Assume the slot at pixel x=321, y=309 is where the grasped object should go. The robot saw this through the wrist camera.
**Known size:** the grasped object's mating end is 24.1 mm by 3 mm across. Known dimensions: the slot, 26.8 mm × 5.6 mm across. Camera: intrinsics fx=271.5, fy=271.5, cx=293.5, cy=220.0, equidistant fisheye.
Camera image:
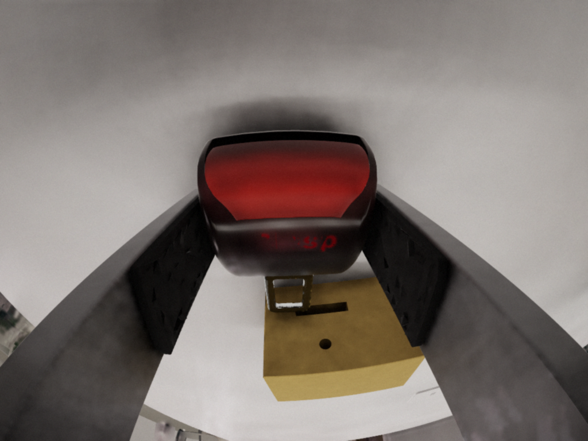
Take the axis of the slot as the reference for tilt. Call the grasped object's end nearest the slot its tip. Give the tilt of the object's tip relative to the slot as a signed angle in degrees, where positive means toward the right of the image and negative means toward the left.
-5°
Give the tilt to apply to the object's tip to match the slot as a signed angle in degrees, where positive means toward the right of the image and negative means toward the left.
+5°
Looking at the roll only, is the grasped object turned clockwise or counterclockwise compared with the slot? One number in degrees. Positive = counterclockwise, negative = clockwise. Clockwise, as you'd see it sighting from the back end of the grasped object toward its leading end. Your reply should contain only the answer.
0
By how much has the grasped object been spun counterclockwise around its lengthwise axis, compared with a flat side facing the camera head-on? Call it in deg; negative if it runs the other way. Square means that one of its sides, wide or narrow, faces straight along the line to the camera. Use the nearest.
+1
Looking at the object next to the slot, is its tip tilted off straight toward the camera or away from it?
Its tip is tilted off away from the camera.
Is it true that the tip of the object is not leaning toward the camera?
Yes
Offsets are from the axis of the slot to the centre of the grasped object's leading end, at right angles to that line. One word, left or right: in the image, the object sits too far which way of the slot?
left
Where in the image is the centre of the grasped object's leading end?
(289, 310)
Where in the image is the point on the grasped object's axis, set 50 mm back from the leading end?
(287, 240)
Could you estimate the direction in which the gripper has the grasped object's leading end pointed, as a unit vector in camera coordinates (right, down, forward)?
[-0.01, 0.75, 0.66]
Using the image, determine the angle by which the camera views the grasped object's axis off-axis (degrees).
30°
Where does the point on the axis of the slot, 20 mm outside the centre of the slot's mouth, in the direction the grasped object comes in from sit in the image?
(320, 284)
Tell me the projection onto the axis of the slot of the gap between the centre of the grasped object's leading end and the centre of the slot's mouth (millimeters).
1 mm
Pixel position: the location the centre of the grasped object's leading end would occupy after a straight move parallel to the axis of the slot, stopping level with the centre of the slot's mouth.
(289, 311)
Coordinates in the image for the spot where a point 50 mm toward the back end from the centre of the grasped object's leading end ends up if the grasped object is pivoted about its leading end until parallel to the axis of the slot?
(274, 234)
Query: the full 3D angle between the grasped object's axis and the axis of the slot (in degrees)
7°
